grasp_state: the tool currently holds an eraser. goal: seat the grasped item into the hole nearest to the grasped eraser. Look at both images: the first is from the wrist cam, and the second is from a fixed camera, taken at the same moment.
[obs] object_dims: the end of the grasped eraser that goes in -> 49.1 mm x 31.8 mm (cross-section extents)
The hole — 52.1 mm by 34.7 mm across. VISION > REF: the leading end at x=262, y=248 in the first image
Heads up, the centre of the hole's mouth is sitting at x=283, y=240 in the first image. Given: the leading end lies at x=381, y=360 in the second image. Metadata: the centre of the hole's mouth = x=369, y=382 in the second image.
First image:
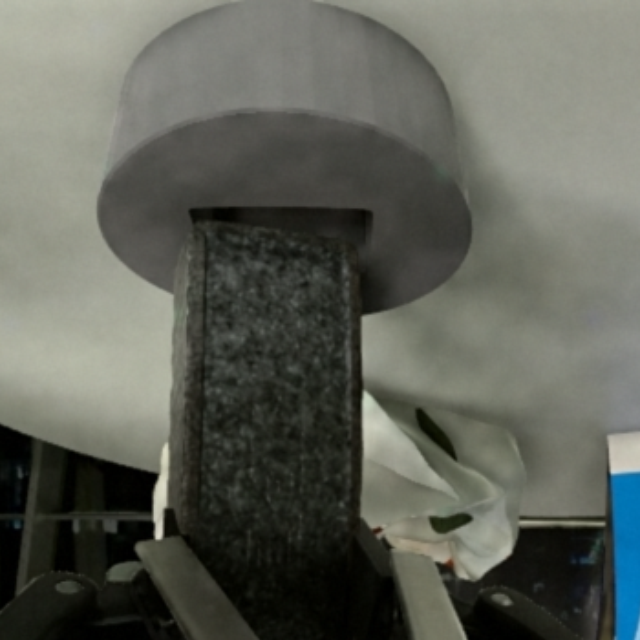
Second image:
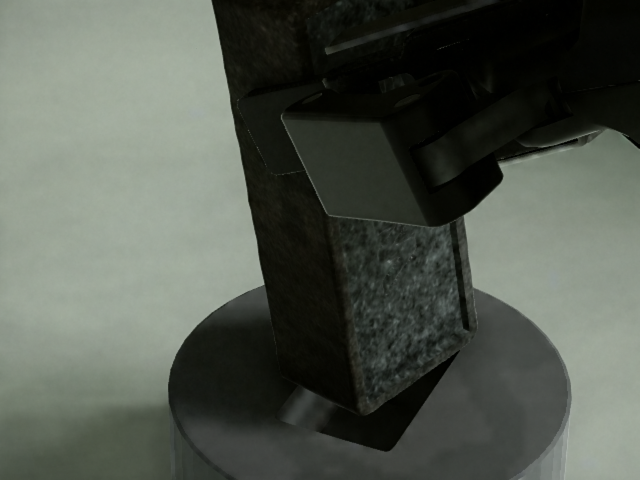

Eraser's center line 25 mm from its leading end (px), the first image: x=263, y=327
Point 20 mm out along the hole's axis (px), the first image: x=281, y=297
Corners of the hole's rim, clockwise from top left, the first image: x=186, y=208, x=374, y=209, x=367, y=273, x=208, y=269
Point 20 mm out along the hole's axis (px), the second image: x=371, y=324
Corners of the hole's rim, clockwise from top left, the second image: x=351, y=316, x=462, y=347, x=389, y=453, x=272, y=418
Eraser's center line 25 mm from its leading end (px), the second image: x=370, y=286
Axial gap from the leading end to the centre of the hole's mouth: 3.7 mm
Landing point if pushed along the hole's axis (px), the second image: x=381, y=370
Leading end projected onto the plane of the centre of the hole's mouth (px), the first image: x=263, y=238
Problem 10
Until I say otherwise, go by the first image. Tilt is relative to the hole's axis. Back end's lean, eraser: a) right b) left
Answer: a
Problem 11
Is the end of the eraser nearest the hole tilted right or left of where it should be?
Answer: left
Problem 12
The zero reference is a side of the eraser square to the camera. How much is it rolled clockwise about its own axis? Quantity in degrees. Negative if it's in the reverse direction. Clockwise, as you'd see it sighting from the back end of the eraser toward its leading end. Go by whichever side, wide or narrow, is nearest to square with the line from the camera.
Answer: +16
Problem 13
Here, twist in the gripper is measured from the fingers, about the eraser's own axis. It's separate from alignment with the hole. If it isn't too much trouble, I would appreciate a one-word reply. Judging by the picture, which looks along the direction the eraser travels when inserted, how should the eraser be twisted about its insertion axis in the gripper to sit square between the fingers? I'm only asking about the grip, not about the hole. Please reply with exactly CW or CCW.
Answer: CCW
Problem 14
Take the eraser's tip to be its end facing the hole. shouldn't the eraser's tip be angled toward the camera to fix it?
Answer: no
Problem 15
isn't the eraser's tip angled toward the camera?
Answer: yes
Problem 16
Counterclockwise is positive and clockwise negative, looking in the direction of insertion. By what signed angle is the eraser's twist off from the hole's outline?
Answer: -21°
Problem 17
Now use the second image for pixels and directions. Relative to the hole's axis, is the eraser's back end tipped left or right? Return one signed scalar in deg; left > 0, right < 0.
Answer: +8
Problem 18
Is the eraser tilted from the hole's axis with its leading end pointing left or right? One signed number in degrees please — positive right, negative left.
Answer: +8
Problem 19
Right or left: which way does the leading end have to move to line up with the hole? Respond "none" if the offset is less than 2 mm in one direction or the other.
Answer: Left
